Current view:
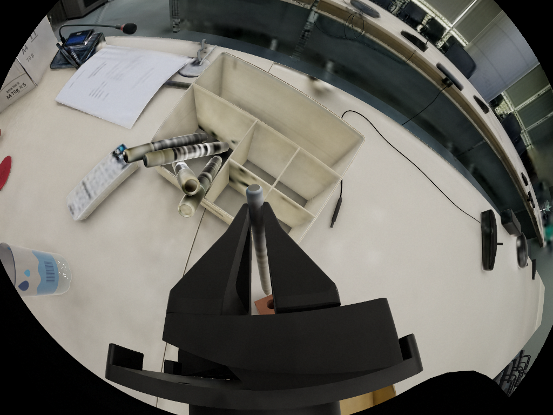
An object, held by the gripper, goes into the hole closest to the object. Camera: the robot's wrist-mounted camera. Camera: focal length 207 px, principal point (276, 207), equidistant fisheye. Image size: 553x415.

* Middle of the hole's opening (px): (271, 304)
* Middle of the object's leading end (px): (267, 293)
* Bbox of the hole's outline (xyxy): [266, 299, 277, 309]
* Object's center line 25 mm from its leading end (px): (266, 282)
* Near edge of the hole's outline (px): (272, 309)
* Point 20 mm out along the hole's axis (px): (271, 297)
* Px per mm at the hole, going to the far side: 0.7
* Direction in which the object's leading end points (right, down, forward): [0.02, 0.75, 0.66]
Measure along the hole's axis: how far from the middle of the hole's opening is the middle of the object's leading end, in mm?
Hard to tell from this far: probably 14 to 41 mm. A closer look would help.
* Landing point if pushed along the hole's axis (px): (269, 305)
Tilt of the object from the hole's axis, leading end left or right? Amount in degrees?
0°
